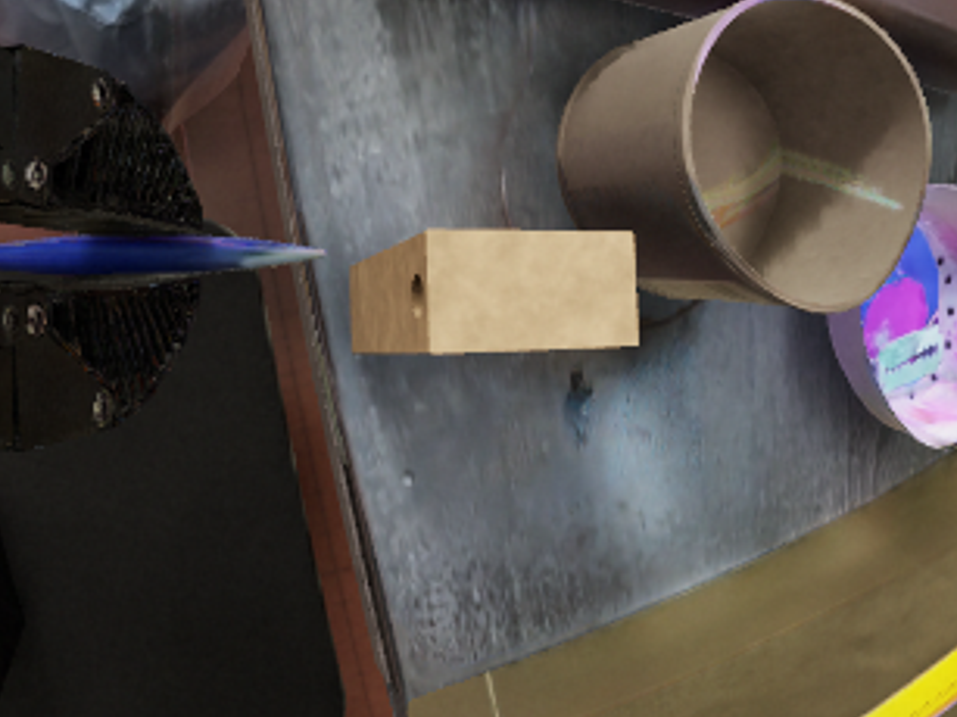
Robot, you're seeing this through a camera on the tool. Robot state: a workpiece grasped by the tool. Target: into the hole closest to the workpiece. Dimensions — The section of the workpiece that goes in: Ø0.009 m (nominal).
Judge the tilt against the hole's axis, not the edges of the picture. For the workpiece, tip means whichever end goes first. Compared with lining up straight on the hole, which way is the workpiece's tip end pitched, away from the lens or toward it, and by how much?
Toward the lens, 5°
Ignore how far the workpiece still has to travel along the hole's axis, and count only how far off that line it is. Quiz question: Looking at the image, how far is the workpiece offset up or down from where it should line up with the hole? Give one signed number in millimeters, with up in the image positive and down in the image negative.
+9.9 mm
